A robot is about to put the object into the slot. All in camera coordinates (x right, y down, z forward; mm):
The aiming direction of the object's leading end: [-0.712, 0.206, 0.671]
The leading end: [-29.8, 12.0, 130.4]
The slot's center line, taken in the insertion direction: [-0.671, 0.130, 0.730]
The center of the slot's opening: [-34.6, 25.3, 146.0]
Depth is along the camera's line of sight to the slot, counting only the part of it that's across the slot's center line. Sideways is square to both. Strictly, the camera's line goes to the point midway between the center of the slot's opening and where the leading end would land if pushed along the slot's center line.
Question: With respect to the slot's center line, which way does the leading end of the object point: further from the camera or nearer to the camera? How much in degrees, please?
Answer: 3.9° nearer

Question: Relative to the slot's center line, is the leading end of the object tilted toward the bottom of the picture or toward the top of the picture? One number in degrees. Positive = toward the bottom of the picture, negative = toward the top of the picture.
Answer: 4.6

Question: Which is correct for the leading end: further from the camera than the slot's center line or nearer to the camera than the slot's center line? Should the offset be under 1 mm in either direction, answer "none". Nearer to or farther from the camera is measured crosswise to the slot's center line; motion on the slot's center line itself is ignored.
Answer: Nearer

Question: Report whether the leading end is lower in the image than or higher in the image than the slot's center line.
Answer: Higher
